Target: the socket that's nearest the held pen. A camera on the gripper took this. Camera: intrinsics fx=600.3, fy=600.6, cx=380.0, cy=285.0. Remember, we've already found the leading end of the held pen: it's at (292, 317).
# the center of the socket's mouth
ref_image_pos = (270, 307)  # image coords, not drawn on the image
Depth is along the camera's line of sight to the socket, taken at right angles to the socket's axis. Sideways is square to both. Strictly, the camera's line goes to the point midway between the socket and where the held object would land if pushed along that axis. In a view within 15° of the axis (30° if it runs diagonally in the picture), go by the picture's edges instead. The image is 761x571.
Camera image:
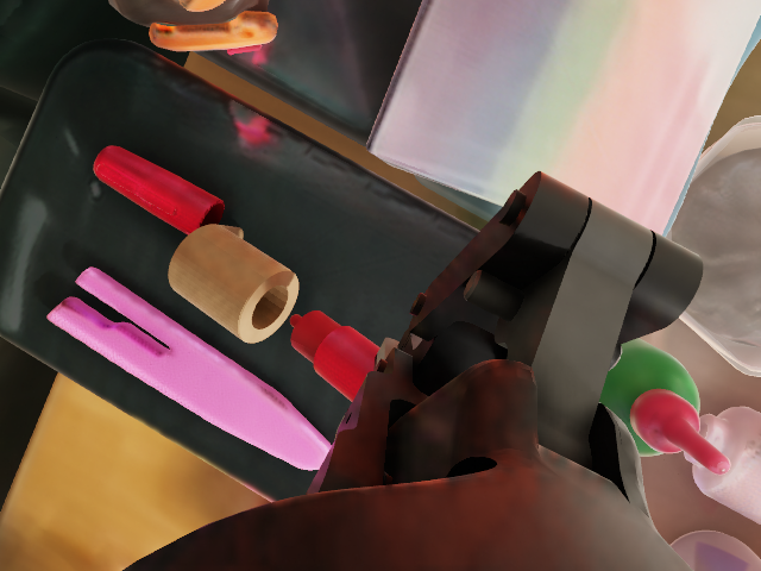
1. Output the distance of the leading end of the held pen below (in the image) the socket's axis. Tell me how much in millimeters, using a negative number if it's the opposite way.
-1.3

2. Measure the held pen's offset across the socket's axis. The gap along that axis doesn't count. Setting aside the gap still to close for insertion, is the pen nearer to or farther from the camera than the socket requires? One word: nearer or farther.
nearer

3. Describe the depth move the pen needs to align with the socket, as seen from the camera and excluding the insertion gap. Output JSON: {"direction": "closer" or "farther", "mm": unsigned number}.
{"direction": "farther", "mm": 4.0}

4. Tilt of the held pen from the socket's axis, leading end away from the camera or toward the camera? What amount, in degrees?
Away, 11°

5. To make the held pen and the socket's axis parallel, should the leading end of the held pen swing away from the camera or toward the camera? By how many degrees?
Toward, 11°
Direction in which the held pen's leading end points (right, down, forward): [-0.70, -0.45, 0.55]
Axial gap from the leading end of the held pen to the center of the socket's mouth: 11.5 mm
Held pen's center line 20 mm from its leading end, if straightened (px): (336, 348)
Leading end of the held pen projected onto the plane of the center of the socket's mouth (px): (267, 301)
